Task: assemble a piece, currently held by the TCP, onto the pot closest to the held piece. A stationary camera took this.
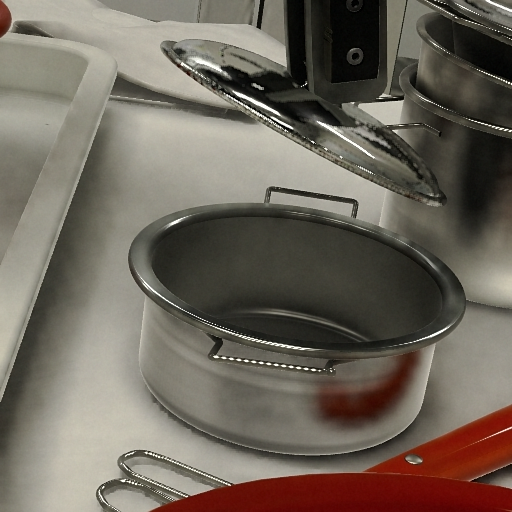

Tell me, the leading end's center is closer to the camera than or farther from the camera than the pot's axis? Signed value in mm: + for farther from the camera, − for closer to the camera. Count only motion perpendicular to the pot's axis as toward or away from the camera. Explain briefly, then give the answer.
Leading end at (302, 126), pot at (298, 267)
Gap along the axis ≈ 38.5 mm
Pushed straight on, it lands at (283, 245)
Its miss has a component of 19.0 px farther from the camera
Scale that way ≈ 1.35 px/mm
Offset = 19.0 / 1.35 = 14.1 mm
Answer: 14.1
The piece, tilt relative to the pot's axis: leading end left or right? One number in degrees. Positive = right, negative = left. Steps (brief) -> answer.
Leading end at (302, 126)
10 mm back along its center line: (319, 96)
If it were straight, that would be at (307, 93)
The difference has a component of 11.8 px right
At about 3.45 px/mm, that's 11.8 / 3.45 = 3.4 mm
Its top leans asin(3.4 / 10) = 20° that way, so its leading end points left
Answer: -20
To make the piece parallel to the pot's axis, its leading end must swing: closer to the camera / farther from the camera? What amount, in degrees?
farther, 12 degrees
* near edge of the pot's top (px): (287, 346)
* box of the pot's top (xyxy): [129, 201, 466, 351]
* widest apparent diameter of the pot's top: 340 px
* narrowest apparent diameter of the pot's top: 141 px
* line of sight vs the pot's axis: 66 degrees
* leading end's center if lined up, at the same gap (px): (318, 144)
